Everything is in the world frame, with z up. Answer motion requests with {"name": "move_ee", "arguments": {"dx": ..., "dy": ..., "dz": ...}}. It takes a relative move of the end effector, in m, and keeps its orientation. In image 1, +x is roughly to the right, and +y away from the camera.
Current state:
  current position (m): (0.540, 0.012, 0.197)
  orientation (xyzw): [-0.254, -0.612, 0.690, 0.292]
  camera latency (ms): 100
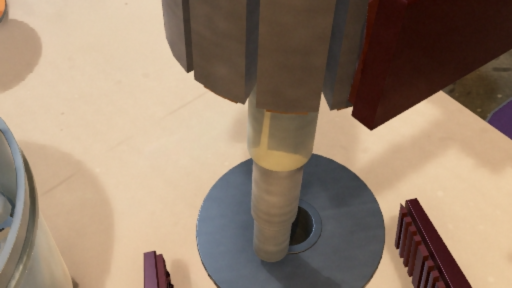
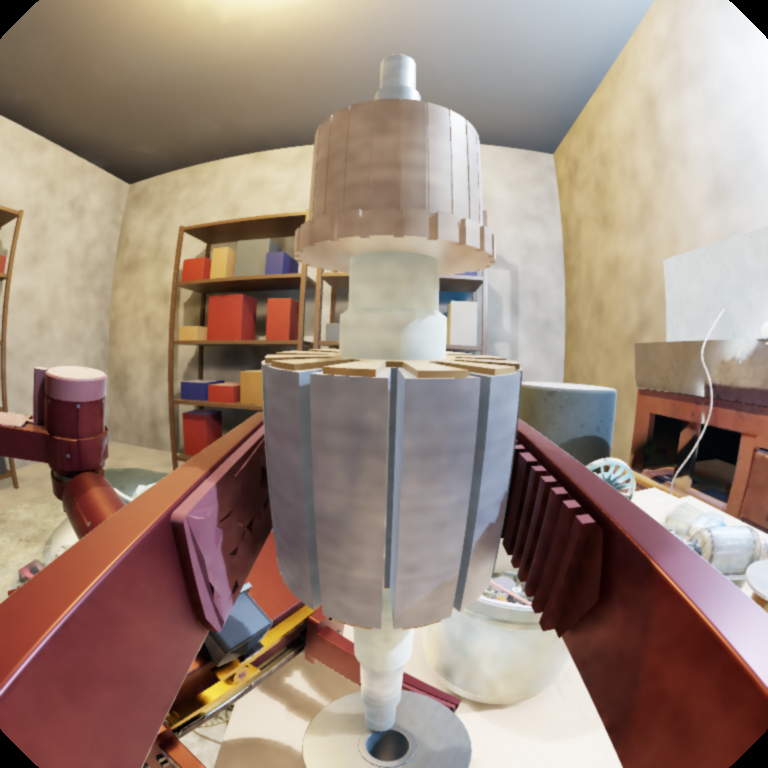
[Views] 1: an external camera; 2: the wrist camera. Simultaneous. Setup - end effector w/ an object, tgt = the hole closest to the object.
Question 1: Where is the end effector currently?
(0.540, 0.012, 0.197)
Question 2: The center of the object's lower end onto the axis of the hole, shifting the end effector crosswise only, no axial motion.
{"name": "move_ee", "arguments": {"dx": 0.005, "dy": 0.009, "dz": 0.000}}
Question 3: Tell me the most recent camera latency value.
100 ms
